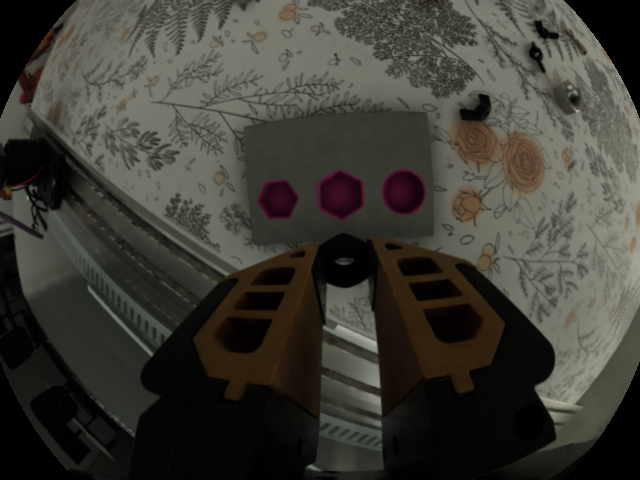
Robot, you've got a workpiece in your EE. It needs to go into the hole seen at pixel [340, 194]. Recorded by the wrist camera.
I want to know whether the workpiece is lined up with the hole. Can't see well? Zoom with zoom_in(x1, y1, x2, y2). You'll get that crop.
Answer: zoom_in(250, 150, 430, 330)
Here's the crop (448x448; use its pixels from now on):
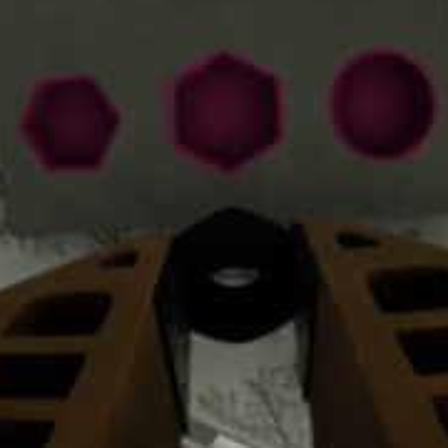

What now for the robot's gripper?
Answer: Tilt the workpiece's rear end 3° to the left and 21° toward the top of the picture, pivoting on its leading end. Shift the workpiece 2.5 mm to the left and 21.8 mm toward the top of the picture. Then slide it straight in.

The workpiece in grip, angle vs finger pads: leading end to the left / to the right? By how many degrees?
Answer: 0°

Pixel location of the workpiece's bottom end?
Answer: (233, 256)

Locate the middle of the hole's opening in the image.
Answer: (224, 111)

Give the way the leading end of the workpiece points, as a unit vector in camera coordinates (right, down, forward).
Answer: [0.05, -0.56, 0.83]

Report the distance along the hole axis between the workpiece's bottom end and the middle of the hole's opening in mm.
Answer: Can't tell exactly from nearly end-on: probably 22 to 35 mm. A side view would help.

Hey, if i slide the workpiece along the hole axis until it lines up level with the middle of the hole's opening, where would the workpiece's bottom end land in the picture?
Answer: (236, 221)
